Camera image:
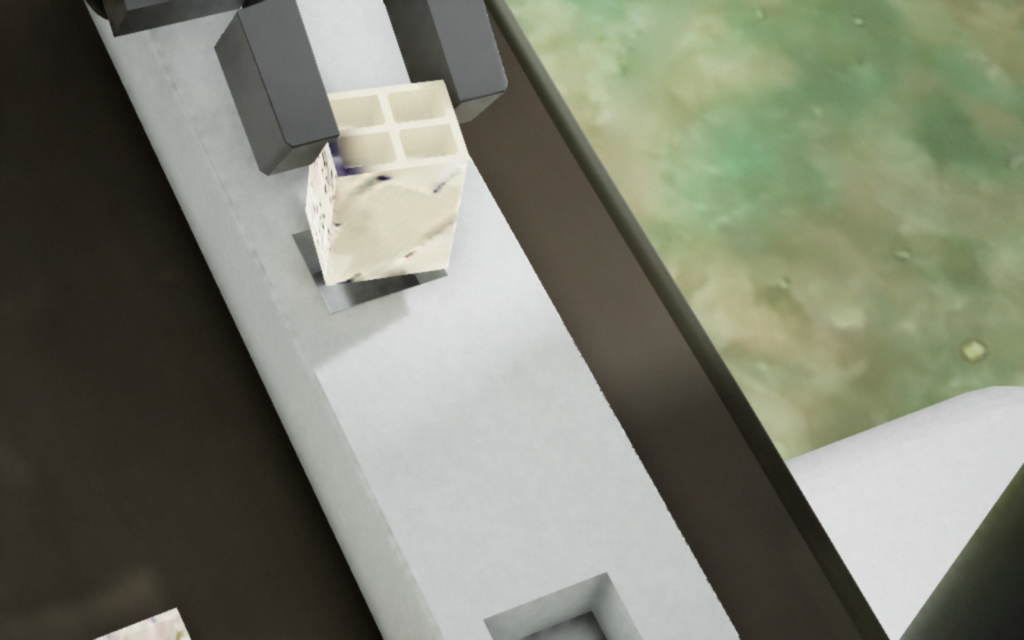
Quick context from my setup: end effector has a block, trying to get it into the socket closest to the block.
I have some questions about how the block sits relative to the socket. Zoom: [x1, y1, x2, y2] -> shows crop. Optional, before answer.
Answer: [230, 70, 570, 410]
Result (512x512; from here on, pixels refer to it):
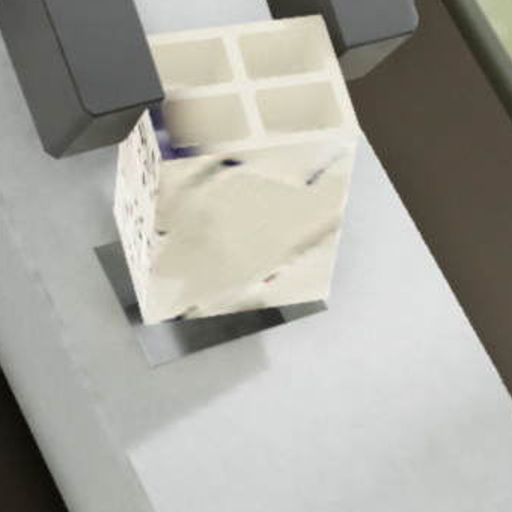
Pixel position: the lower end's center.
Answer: (221, 252)
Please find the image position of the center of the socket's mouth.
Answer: (210, 278)
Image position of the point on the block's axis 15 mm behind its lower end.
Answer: (234, 151)
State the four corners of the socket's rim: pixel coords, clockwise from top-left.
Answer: (92, 248), (266, 195), (328, 309), (151, 366)
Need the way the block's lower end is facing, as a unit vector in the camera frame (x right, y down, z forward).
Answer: [-0.14, 0.56, 0.82]
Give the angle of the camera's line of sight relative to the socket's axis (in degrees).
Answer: 35
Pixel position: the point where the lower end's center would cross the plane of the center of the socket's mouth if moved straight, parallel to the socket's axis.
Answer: (215, 292)
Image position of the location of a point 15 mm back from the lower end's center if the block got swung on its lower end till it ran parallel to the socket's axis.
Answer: (234, 153)
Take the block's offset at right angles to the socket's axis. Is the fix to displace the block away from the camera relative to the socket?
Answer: Yes
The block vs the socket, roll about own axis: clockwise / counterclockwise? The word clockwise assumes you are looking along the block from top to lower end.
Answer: Clockwise
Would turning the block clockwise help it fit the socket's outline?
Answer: No.
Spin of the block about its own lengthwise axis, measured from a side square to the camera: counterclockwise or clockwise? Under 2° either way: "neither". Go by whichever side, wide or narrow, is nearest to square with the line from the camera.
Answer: Counterclockwise
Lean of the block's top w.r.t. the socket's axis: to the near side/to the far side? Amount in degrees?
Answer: 1° to the far side
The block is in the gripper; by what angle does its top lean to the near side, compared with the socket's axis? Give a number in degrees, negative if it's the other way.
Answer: -1
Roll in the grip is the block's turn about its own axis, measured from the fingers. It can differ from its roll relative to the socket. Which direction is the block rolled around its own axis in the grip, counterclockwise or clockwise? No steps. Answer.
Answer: Clockwise
